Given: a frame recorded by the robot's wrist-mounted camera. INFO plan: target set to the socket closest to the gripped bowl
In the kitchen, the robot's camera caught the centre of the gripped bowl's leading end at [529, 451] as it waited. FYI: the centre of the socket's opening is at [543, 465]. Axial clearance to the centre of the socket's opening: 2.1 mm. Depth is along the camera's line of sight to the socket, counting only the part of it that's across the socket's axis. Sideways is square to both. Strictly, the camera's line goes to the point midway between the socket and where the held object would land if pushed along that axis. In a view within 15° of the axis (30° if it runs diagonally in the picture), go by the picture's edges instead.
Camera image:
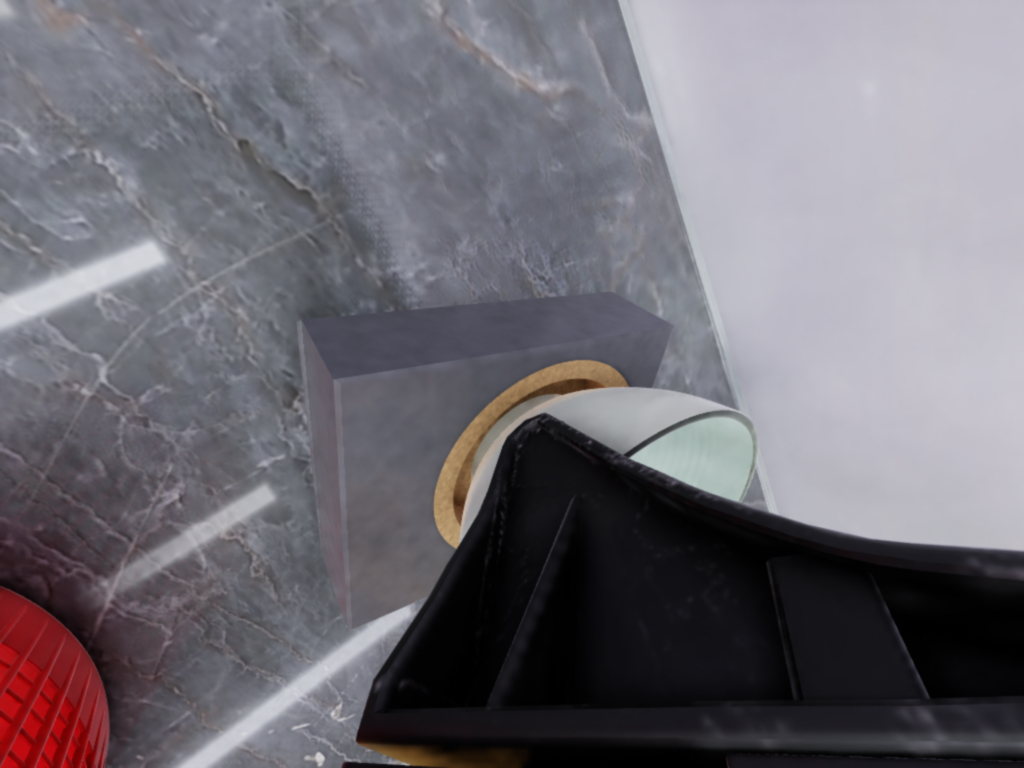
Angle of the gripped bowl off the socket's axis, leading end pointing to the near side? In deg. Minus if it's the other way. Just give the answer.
0

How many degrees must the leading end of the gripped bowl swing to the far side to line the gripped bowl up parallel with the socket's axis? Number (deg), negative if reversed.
0

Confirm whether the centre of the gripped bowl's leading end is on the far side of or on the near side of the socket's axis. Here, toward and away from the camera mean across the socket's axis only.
near side

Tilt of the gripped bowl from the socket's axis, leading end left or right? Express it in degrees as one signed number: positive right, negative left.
0

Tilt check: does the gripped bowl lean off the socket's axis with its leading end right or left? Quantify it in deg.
0 degrees

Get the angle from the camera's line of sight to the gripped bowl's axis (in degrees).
54 degrees

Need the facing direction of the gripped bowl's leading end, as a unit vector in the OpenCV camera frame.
[-0.53, -0.50, 0.69]

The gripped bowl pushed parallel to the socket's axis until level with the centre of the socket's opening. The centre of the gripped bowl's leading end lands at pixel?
[527, 448]
